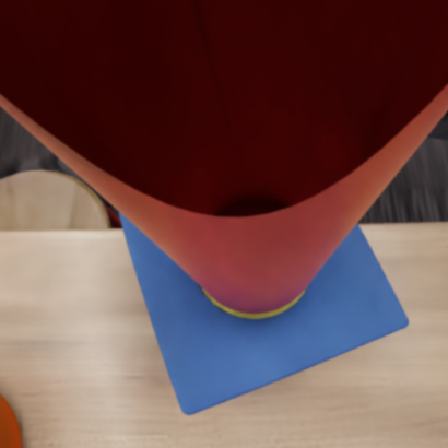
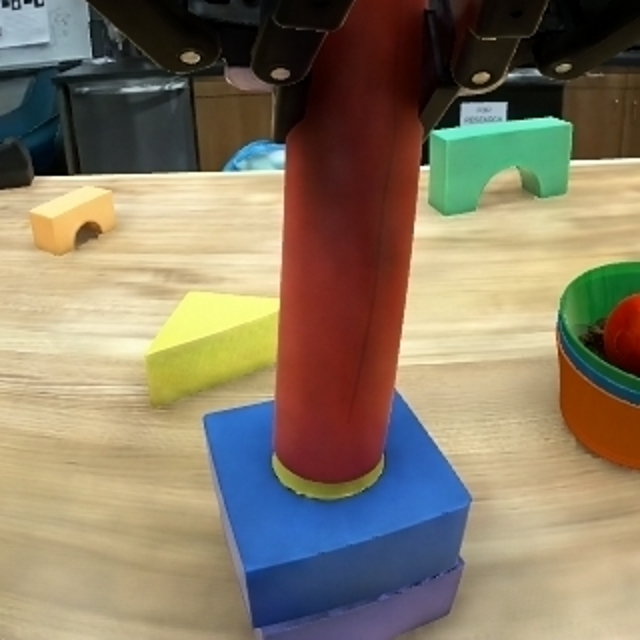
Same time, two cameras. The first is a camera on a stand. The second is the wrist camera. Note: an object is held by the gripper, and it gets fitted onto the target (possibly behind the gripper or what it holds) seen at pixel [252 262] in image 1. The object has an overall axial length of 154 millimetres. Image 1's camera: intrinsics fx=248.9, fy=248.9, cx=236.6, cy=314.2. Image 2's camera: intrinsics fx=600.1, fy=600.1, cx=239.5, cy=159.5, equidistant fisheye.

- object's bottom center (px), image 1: (254, 254)
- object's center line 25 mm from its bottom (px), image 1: (249, 207)
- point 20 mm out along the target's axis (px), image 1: (255, 229)
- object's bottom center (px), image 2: (328, 446)
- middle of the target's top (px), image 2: (328, 457)
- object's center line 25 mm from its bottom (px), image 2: (334, 389)
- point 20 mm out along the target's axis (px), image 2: (329, 415)
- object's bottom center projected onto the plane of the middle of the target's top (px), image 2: (328, 457)
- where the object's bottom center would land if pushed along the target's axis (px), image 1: (253, 261)
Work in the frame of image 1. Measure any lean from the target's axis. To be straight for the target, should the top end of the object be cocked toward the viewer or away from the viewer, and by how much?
Away from the viewer, 3.2°
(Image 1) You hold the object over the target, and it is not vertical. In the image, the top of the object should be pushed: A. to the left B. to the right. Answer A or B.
B
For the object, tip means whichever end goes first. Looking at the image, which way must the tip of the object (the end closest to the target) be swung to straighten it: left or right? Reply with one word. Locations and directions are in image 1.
left
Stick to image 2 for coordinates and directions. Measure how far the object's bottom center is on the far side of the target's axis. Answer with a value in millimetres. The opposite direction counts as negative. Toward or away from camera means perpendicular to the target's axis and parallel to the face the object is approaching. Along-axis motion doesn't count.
-0.2
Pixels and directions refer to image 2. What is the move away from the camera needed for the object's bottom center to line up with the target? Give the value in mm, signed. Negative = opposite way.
0.2
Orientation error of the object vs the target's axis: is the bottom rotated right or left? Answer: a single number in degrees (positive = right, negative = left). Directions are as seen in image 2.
-4.8
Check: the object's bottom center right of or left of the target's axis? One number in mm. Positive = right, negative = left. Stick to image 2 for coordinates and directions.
-0.2
